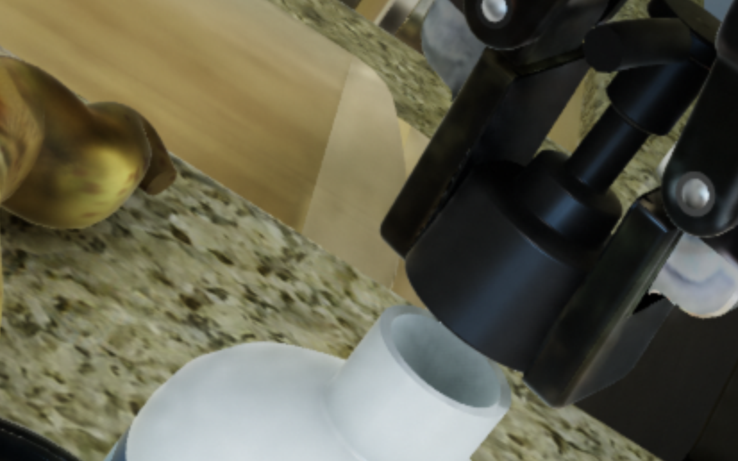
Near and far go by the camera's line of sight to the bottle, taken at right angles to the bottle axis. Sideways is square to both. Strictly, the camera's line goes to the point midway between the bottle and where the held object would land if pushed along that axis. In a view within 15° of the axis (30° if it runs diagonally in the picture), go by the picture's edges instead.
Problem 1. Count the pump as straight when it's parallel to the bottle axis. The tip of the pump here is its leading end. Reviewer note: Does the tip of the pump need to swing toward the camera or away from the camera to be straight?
The tip needs to swing 4° away from the camera.
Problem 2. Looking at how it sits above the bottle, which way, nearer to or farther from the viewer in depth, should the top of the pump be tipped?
Toward the viewer
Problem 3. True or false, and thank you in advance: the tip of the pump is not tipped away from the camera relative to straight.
True
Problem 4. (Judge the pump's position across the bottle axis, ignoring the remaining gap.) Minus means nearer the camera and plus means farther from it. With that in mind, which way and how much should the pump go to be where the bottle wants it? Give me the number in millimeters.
+3 mm
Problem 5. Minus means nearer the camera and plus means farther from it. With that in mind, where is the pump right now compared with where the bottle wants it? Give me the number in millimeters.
-3 mm
